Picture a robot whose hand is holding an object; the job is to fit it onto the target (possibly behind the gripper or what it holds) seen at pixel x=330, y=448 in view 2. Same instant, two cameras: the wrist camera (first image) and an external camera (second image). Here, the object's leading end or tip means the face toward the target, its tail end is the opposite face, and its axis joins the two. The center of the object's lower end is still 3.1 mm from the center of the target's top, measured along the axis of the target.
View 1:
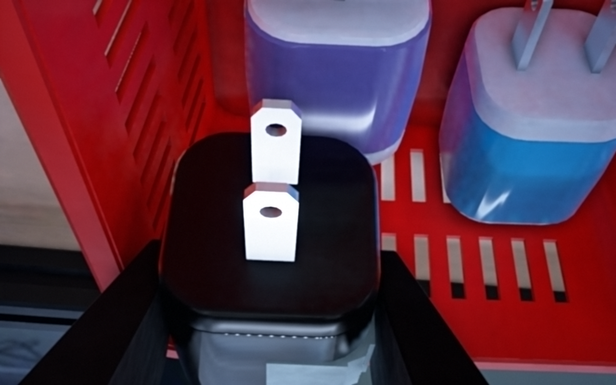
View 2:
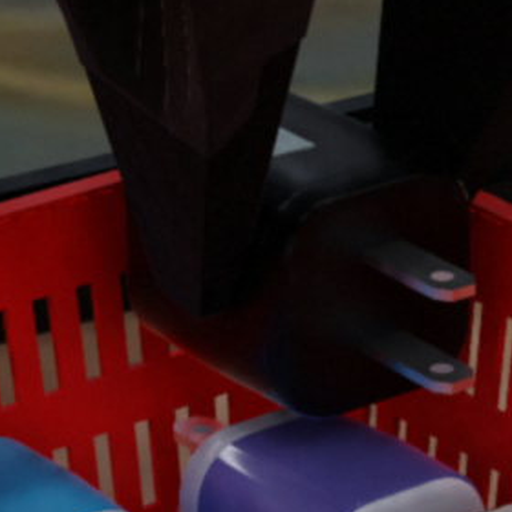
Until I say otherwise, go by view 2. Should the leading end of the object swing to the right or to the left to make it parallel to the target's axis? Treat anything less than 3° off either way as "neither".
neither
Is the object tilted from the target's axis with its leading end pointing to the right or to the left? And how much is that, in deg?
1° left
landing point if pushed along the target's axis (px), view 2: (296, 382)
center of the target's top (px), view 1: (333, 114)
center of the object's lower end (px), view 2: (296, 362)
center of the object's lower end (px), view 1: (277, 193)
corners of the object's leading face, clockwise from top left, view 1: (200, 123), (355, 131), (336, 248), (215, 242)
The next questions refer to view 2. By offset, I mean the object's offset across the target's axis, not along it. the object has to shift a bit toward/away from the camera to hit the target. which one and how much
toward, 20.1 mm
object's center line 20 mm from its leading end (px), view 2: (295, 223)
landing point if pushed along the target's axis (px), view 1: (277, 179)
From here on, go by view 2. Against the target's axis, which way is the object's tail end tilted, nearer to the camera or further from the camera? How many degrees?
0°
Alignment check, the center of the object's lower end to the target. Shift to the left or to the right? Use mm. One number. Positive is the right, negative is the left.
4.2
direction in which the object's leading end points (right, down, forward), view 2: [0.00, 0.91, 0.41]
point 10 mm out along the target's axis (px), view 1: (333, 167)
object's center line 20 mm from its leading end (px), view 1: (270, 297)
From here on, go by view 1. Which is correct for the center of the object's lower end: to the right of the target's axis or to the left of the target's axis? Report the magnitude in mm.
9.0 mm left
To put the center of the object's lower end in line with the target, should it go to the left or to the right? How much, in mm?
9.0 mm right
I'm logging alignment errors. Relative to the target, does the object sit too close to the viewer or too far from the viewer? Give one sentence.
It sits too far from the viewer.
